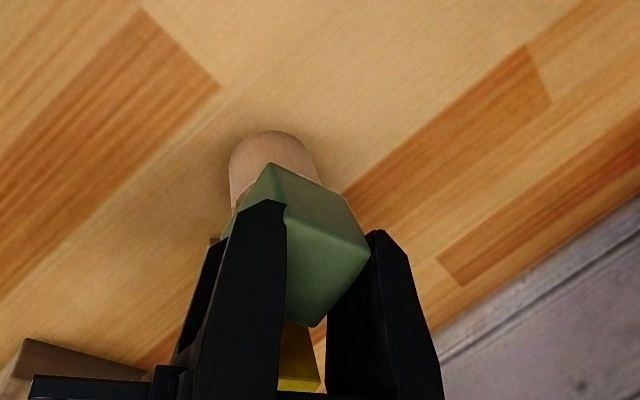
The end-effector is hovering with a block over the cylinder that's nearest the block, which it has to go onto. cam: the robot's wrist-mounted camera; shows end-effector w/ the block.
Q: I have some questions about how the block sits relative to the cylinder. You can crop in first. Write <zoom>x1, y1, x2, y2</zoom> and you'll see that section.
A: <zoom>210, 110, 420, 320</zoom>
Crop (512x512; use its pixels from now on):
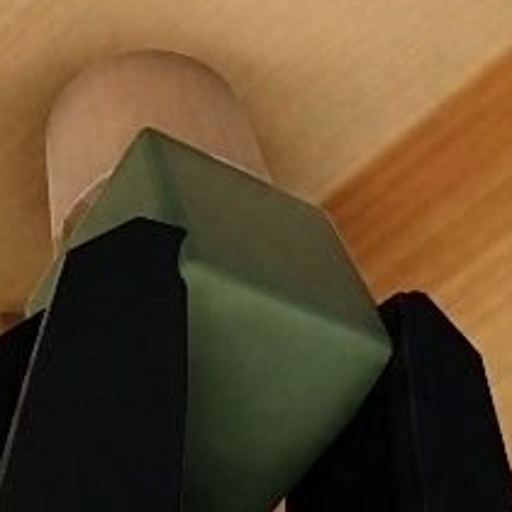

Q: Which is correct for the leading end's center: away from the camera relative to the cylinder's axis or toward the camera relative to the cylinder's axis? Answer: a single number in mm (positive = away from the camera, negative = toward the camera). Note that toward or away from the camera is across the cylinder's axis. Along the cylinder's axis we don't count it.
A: -0.3

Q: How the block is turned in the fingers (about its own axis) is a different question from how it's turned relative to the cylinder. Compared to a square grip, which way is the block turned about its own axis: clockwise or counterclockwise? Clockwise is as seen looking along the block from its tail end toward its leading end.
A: Clockwise
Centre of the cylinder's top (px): (174, 255)
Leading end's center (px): (178, 259)
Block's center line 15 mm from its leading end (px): (201, 336)
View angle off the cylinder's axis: 36°
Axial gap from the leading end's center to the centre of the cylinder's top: 1.2 mm
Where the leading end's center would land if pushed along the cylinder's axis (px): (176, 253)
